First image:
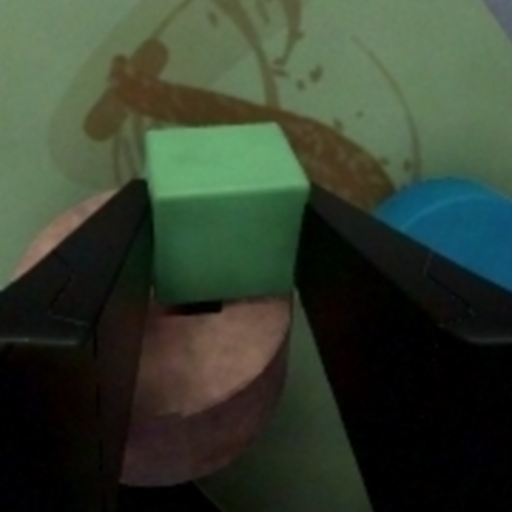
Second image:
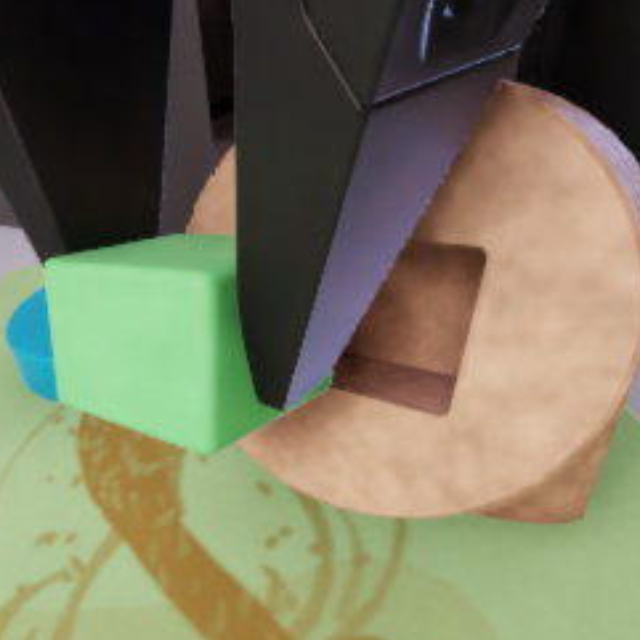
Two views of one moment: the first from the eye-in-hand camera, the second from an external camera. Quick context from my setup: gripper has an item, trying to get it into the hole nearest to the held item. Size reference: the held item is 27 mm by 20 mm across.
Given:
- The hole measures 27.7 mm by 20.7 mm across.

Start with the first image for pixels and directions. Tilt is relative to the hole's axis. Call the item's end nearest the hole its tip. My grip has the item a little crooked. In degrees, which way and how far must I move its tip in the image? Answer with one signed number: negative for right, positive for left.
-3°

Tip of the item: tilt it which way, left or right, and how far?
3° to the right

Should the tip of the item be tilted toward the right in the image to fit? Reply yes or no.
yes

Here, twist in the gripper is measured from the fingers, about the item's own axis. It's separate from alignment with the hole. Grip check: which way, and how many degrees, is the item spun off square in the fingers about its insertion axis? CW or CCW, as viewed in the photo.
CCW 6°

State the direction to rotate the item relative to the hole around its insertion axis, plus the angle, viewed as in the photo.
clockwise, 4°

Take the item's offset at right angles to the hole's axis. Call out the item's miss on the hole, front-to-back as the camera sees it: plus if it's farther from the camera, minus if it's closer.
+0.7 mm

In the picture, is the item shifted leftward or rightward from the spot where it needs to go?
It's shifted rightward.
